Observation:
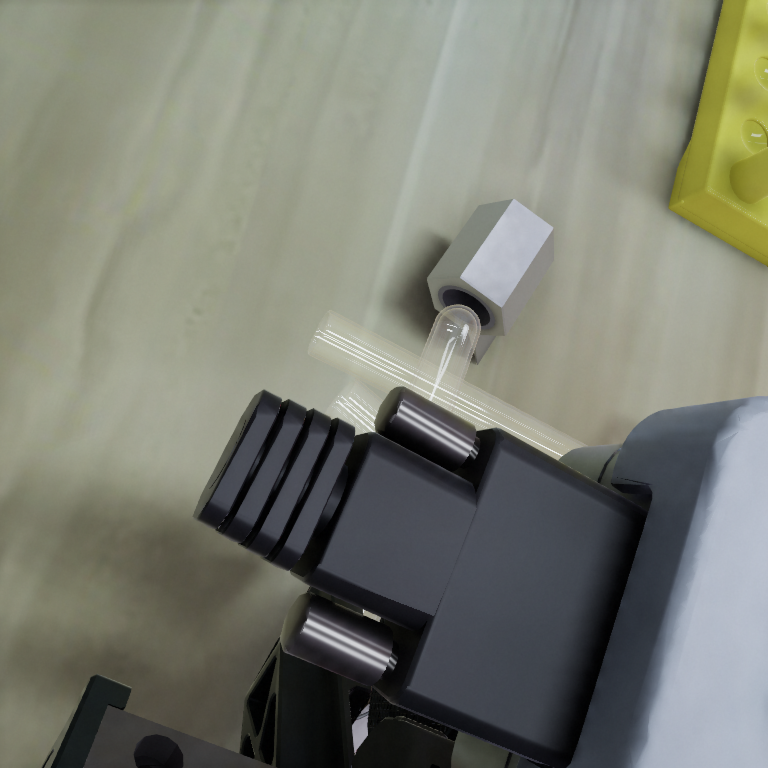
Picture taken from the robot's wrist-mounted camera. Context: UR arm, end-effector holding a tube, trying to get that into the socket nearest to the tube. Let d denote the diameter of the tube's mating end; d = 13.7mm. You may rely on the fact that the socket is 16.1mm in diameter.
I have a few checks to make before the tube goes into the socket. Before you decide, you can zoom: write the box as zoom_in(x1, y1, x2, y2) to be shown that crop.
zoom_in(380, 250, 530, 400)
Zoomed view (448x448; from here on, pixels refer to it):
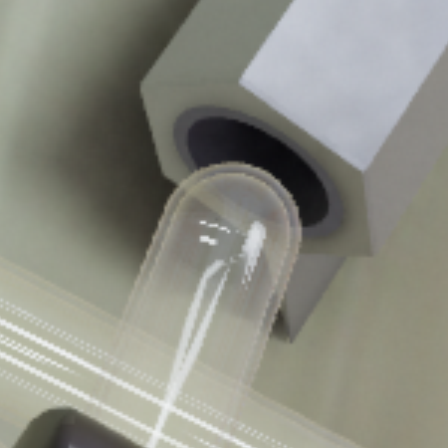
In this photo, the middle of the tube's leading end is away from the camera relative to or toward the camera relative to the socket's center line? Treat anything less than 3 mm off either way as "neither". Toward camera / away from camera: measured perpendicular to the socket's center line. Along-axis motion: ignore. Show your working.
Leading end at x=251, y=176, socket at x=256, y=173
Gap along the axis ≈ 1.1 mm
Pushed straight in, it lands at x=257, y=167
Its miss has a component of 4.7 px toward the camera
Scale that way ≈ 4.79 px/mm
Offset = 4.7 / 4.79 = 1.0 mm
So: neither
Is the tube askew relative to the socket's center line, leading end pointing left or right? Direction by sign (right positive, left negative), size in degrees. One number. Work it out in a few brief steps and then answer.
Leading end at x=251, y=176
20 mm back along its center line: x=187, y=348
If it were straight, that would be at x=146, y=332
The difference has a component of 42.6 px right
At about 10.53 px/mm, that's 42.6 / 10.53 = 4.0 mm
Its back end leans asin(4.0 / 20) = 12° that way, so its leading end points left
So: -12
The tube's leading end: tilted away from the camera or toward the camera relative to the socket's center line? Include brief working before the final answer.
If it were straight, the tube would be seen about 62° from end-on
It's seen about 59° from end-on
Its back end leans 62 - 59 = 3° toward the camera, so its leading end points away from the camera
So: away
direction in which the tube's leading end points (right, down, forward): [0.35, -0.86, 0.38]
